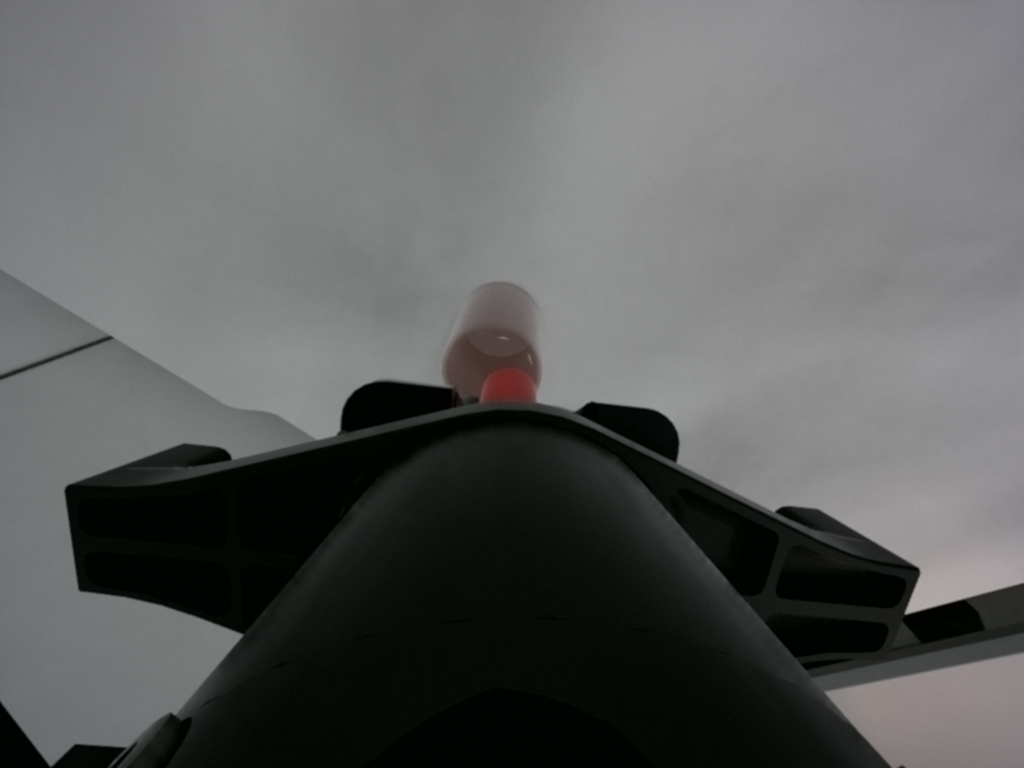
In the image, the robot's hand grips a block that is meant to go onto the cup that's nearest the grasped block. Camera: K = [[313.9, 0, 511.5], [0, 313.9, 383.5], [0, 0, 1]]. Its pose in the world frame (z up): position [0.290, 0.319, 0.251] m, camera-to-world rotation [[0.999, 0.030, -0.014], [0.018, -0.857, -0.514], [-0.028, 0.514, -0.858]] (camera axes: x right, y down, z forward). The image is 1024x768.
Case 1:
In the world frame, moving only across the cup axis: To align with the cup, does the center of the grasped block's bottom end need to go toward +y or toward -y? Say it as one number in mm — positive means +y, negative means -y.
-3

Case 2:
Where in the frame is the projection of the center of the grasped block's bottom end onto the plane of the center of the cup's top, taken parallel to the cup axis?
(510, 374)

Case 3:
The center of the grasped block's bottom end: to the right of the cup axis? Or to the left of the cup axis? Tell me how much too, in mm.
right, 11 mm

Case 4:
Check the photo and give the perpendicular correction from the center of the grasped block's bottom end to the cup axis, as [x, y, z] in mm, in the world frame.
[-11.2, -2.5, 0.0]

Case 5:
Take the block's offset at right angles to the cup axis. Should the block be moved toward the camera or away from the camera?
away from the camera

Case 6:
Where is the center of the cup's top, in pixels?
(491, 378)

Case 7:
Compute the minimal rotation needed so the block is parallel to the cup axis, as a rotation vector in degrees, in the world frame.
[1, 0, 0]

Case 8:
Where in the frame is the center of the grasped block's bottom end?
(509, 391)

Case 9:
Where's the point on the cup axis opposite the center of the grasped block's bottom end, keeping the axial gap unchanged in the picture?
(488, 394)

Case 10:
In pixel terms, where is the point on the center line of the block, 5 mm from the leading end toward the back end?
(509, 396)

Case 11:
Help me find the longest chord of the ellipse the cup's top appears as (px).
95 px

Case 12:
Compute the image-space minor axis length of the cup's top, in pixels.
82 px

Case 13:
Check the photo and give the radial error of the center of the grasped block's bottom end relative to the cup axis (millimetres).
12 mm
